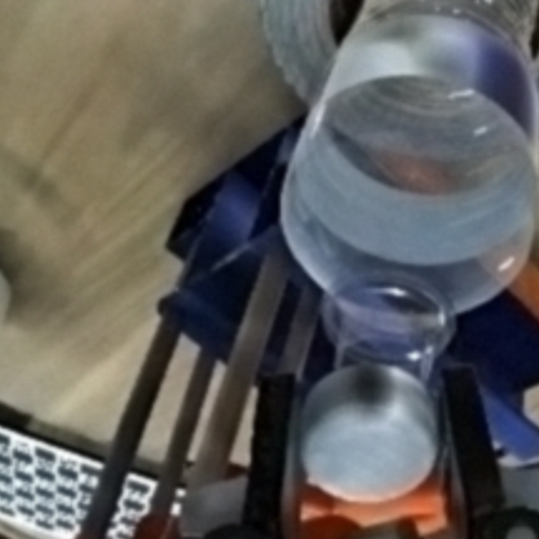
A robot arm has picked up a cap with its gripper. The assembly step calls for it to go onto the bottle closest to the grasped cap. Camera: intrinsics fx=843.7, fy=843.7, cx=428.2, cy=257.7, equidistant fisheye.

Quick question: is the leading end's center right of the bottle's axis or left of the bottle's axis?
left

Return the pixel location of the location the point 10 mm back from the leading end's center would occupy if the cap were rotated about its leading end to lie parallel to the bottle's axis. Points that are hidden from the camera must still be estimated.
(361,459)

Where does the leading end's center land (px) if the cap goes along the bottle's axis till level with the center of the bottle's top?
(378,355)

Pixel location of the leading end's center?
(368,416)

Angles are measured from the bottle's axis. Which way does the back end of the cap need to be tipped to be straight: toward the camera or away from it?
The back end needs to be tipped away from the camera.

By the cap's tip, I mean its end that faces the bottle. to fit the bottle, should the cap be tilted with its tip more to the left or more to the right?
right

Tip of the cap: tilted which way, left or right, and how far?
8° to the left

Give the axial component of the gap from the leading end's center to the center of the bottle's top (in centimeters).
1.6 cm

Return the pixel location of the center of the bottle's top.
(382,366)

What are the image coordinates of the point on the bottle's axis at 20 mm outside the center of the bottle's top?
(369,445)

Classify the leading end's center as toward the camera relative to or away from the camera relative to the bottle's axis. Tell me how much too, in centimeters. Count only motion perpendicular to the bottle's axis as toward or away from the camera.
toward, 0.3 cm

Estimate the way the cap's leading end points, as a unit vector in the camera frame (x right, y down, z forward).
[-0.09, -0.51, 0.86]
